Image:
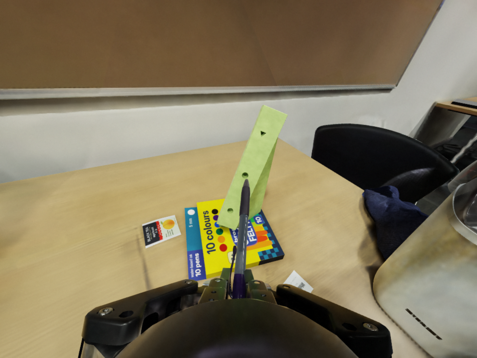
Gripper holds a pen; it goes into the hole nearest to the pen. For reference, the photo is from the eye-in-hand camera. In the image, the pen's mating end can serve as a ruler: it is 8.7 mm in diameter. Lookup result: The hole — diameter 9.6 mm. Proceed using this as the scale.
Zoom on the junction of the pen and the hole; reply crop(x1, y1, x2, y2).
crop(190, 140, 290, 240)
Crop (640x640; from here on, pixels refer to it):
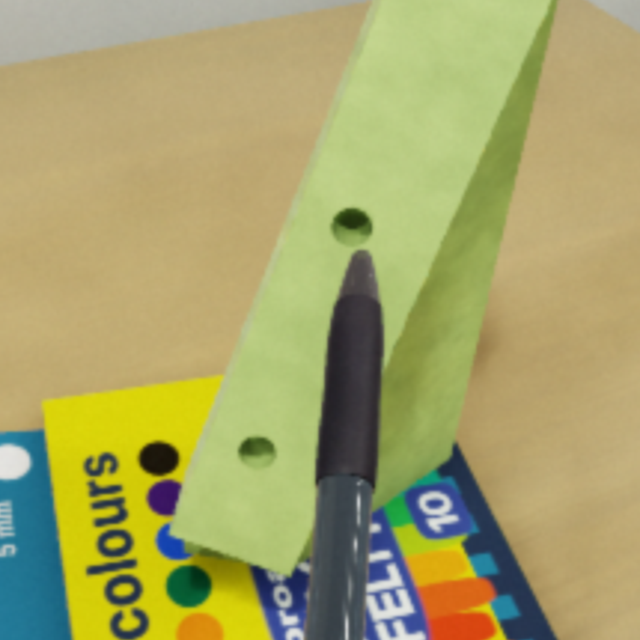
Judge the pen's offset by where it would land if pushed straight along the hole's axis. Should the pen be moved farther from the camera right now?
Yes
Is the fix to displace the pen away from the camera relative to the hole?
Yes
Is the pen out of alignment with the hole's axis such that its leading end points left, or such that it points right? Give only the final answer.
right
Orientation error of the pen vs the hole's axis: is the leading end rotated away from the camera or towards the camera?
towards
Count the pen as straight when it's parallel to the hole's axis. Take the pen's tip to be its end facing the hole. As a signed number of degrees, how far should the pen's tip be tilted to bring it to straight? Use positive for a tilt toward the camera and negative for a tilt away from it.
-29°
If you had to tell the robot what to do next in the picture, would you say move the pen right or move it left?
I'd say move it left.
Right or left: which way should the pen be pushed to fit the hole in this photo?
It should be pushed to the left.
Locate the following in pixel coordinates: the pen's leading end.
[362, 254]
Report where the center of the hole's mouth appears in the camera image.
[351, 227]
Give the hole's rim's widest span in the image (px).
41 px
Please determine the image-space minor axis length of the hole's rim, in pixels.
39 px
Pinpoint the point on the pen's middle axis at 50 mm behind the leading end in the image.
[345, 471]
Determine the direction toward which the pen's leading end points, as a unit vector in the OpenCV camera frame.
[0.09, -0.76, 0.64]
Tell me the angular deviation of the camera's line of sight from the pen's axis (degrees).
50°
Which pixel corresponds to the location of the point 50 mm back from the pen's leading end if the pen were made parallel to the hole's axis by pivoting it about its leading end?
[361, 363]
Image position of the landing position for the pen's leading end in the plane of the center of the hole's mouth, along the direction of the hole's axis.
[362, 205]
